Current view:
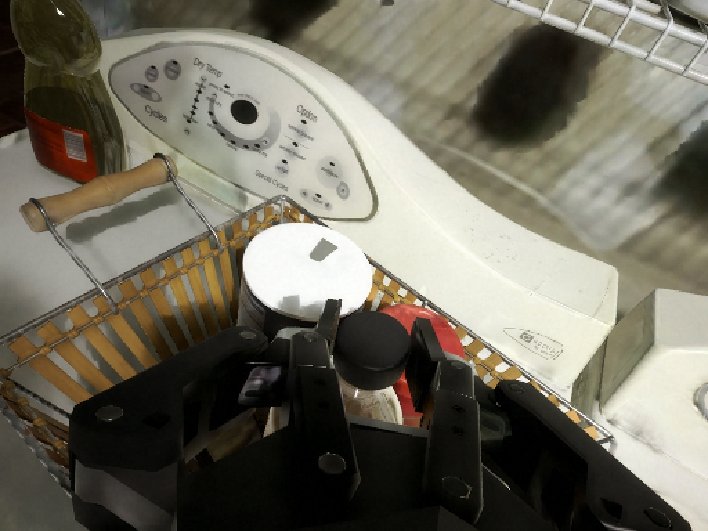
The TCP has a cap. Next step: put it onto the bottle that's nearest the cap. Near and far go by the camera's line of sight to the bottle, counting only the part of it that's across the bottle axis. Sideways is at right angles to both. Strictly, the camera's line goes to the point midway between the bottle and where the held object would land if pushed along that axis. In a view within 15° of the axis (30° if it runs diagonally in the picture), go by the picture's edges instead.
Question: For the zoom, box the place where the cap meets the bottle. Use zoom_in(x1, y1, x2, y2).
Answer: zoom_in(280, 290, 420, 430)
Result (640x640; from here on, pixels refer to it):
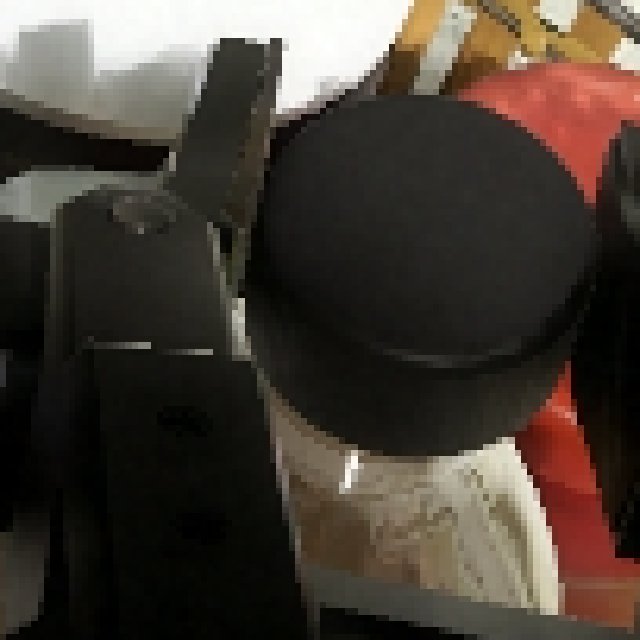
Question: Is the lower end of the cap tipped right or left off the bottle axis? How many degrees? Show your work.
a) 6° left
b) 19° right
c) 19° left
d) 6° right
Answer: Lower end at (407, 311)
10 mm back along its center line: (427, 243)
If it were straight, that would be at (439, 247)
The difference has a component of 11.8 px left
At about 11.79 px/mm, that's 11.8 / 11.79 = 1.0 mm
Its back end leans asin(1.0 / 10) = 6° that way, so its lower end points right
Answer: d
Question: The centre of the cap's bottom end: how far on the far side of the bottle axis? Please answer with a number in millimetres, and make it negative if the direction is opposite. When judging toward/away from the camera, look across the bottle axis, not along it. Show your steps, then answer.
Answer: Lower end at (407, 311), bottle at (377, 337)
Gap along the axis ≈ 14.9 mm
Pushed straight on, it lands at (364, 398)
Its miss has a component of 59.4 px to the near side
Scale that way ≈ 8.87 px/mm
Offset = 59.4 / 8.87 = 6.7 mm
Answer: -6.7
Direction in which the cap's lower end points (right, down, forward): [-0.15, 0.71, 0.69]
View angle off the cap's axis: 36°
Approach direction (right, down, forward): [-0.25, 0.68, 0.69]
